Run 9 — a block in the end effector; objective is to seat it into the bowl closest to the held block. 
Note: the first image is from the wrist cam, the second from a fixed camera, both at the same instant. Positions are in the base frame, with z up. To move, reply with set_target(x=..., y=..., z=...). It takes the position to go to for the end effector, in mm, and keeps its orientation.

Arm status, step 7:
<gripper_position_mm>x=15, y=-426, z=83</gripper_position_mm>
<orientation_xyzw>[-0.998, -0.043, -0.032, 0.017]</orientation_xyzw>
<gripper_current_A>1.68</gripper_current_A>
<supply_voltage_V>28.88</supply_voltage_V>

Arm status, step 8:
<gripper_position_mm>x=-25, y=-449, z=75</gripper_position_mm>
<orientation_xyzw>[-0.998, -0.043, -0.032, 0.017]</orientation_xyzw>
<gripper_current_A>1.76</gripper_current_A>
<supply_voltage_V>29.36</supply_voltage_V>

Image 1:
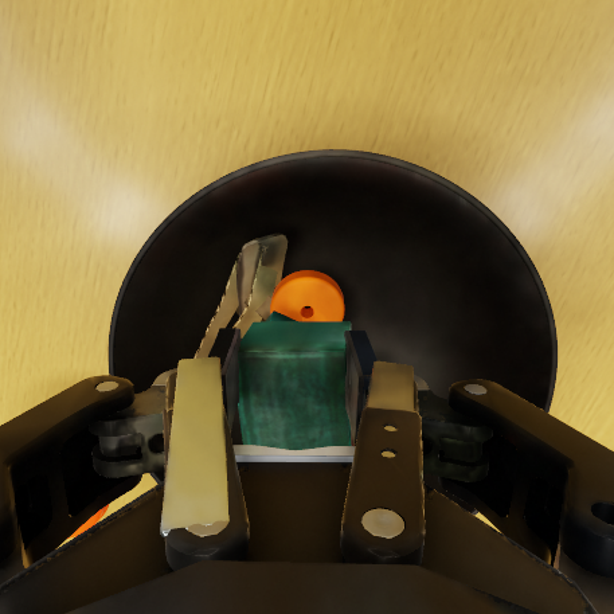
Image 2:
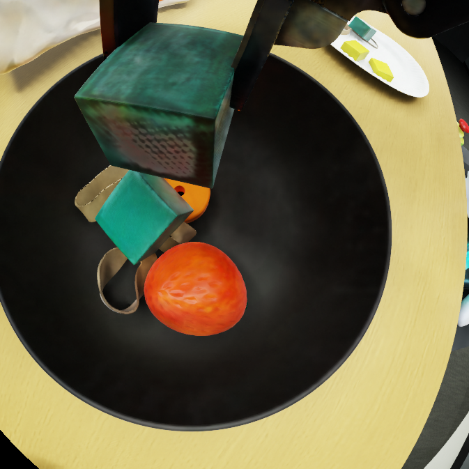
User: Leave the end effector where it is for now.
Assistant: set_target(x=-25, y=-449, z=75)
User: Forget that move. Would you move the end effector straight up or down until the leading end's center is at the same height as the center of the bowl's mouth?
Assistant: set_target(x=-25, y=-449, z=70)
